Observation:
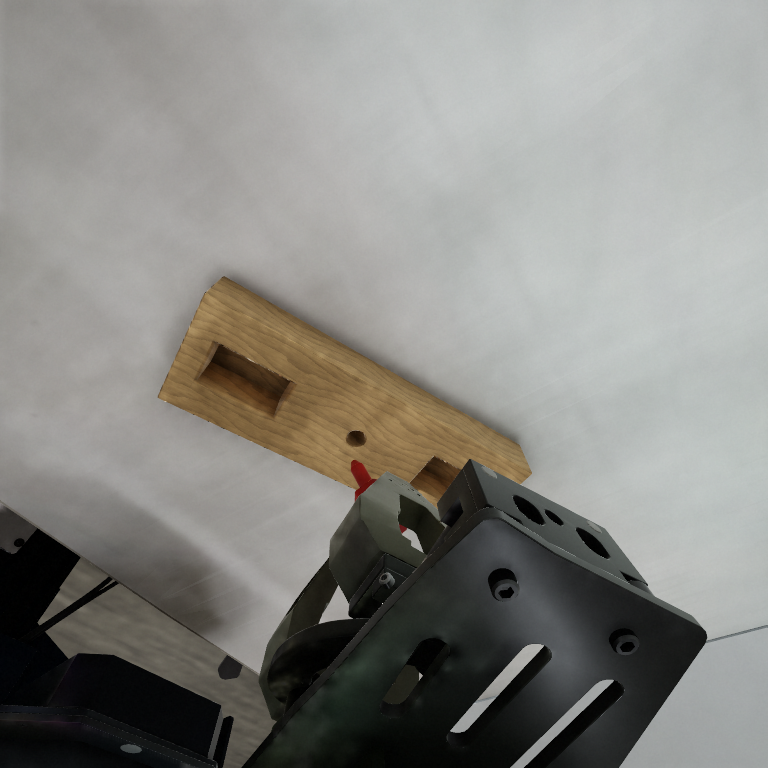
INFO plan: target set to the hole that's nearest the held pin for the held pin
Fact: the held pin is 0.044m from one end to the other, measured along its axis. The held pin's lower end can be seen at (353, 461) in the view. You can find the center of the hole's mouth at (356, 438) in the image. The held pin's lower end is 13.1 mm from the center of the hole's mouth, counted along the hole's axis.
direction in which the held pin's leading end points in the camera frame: [-0.42, -0.50, 0.76]
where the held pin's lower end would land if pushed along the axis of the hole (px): (355, 445)
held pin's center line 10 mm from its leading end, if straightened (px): (352, 475)
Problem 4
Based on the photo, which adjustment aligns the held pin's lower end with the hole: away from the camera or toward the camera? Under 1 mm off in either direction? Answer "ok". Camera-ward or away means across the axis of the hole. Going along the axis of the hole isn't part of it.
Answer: toward
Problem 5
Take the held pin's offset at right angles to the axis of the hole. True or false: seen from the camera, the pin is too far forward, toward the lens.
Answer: False
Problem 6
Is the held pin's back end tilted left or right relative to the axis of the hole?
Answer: right
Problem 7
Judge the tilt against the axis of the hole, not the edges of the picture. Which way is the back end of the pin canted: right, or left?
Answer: It's canted right.
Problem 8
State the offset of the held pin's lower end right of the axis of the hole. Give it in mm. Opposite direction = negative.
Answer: 0
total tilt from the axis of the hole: 24°
